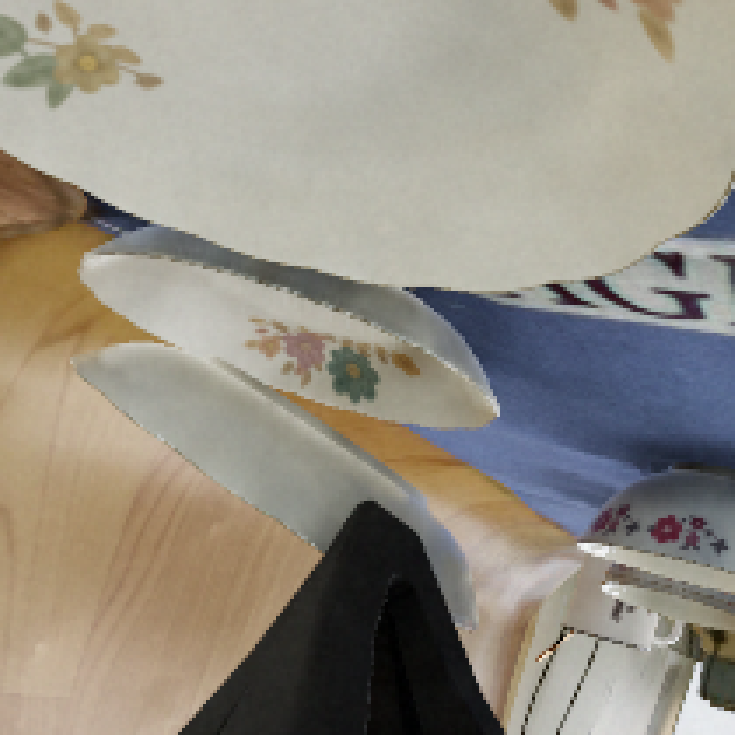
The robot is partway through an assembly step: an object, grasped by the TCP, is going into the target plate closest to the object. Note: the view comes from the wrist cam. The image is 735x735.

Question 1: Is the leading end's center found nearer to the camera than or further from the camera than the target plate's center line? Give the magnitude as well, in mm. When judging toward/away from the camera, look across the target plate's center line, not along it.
Hard to tell from this view: probably between 28.0 mm nearer and 9.0 mm nearer. I'd look again from closer, or from another side.
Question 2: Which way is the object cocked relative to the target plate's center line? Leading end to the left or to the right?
Right
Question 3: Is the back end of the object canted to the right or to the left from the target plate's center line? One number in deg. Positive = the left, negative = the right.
14.6
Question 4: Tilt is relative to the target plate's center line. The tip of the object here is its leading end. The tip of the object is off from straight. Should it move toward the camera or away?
away
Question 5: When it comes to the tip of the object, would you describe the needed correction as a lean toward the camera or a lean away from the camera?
Away
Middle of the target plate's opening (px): [283, 352]
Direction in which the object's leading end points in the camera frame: [0.54, -0.82, 0.15]
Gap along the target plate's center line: 17.2 mm
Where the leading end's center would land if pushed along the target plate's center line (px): [341, 362]
